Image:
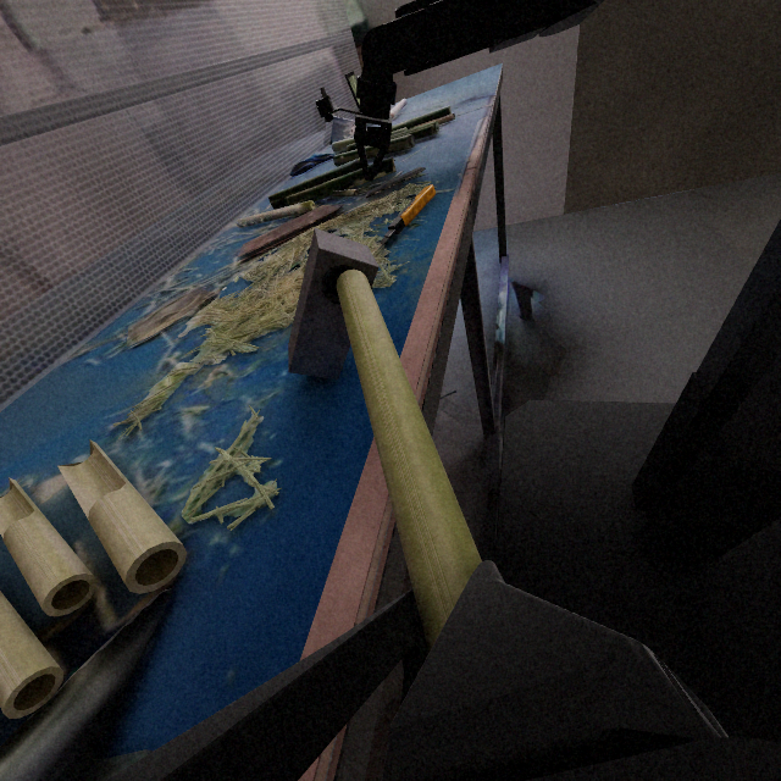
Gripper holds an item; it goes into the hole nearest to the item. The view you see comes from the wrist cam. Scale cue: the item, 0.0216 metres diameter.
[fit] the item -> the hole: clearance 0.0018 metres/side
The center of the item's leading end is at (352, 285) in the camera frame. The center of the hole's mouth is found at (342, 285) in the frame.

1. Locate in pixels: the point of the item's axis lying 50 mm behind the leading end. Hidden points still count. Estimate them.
(366, 327)

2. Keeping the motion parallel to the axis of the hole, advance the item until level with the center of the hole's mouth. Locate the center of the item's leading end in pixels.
(351, 282)

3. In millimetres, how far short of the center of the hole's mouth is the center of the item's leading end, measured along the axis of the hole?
4 mm

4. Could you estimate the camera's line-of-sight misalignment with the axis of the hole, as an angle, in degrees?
25°

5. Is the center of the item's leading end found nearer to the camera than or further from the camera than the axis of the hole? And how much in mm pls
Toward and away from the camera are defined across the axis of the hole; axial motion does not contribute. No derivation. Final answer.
0 mm

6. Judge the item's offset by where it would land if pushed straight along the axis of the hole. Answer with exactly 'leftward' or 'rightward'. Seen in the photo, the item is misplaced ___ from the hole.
rightward

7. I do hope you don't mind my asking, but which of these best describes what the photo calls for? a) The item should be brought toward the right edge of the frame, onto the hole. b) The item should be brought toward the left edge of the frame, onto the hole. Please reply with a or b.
b

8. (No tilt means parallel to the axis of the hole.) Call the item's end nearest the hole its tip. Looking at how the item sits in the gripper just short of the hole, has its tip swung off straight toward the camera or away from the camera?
Its tip has swung 3° toward the camera.

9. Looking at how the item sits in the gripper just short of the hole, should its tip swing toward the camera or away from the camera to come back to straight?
Its tip should swing 3° away from the camera.

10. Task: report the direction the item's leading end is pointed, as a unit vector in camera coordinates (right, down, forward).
[-0.24, -0.70, 0.68]

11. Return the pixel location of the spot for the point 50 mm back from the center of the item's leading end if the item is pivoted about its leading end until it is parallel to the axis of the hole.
(365, 323)
